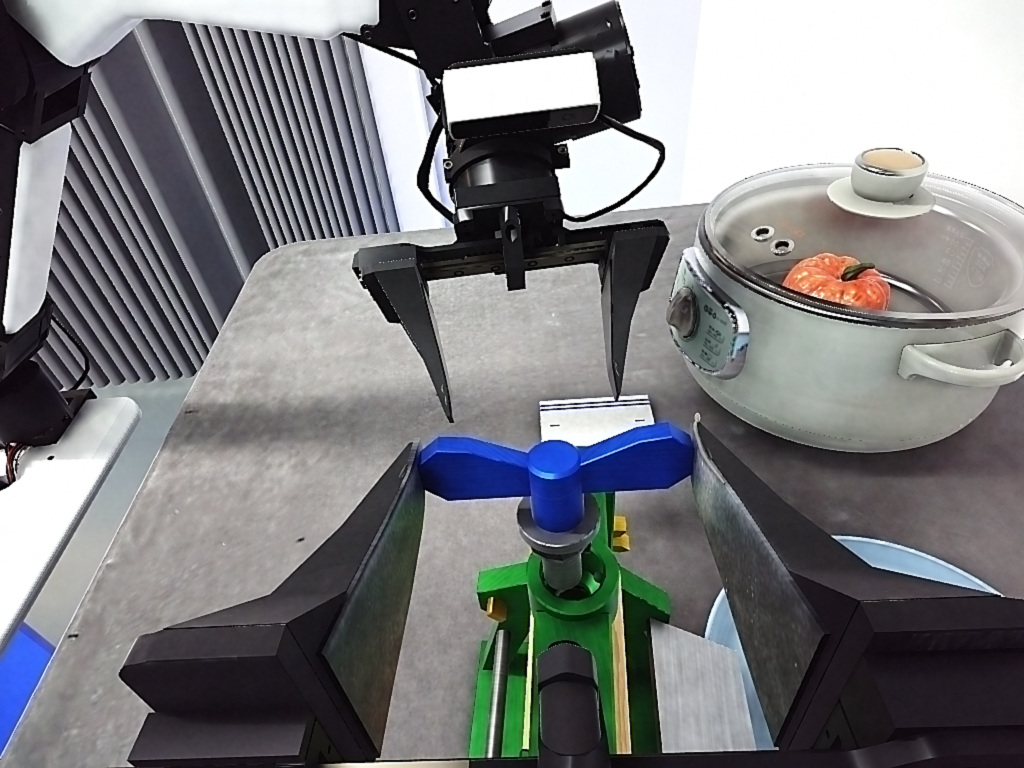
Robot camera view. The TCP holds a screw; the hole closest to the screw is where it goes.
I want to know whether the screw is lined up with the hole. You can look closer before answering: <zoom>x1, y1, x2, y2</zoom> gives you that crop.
<zoom>470, 460, 680, 670</zoom>
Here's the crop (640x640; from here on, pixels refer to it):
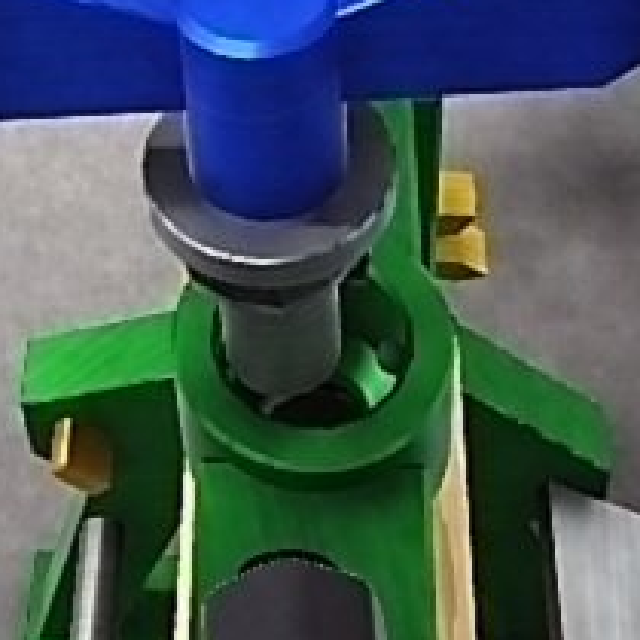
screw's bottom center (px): (283, 355)
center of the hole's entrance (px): (311, 335)
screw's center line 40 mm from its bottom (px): (262, 87)
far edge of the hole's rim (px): (307, 252)
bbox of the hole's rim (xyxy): [217, 254, 406, 423]
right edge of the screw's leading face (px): (341, 353)
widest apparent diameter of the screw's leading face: 116 px
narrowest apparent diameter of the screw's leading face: 98 px
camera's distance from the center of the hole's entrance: 20.4 cm
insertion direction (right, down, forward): [0.08, 0.74, 0.66]
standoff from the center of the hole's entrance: 1.3 mm
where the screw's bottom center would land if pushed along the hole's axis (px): (283, 361)
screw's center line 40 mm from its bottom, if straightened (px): (271, 117)
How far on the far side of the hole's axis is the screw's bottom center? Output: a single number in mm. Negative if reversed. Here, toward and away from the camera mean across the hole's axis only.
-3.0
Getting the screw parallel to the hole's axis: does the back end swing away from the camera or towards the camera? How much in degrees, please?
towards, 5.1°
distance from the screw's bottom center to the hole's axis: 4.3 mm
